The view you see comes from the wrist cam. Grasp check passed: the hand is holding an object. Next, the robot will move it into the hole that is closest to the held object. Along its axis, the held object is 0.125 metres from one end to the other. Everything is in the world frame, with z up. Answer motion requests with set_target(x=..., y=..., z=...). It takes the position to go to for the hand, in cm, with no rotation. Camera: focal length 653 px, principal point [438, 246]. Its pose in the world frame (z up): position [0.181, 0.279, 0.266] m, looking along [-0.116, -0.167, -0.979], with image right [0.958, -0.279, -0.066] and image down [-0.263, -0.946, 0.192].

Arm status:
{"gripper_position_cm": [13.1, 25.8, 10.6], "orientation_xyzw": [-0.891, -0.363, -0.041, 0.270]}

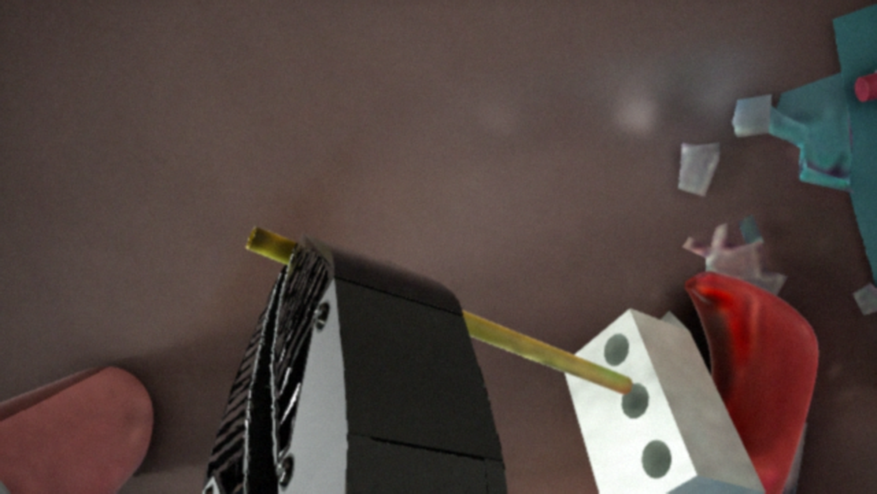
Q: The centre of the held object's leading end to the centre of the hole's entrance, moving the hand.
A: set_target(x=13.3, y=25.0, z=10.1)

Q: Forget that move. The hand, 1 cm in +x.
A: set_target(x=14.1, y=25.8, z=10.6)

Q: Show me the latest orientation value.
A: [-0.891, -0.363, -0.041, 0.270]
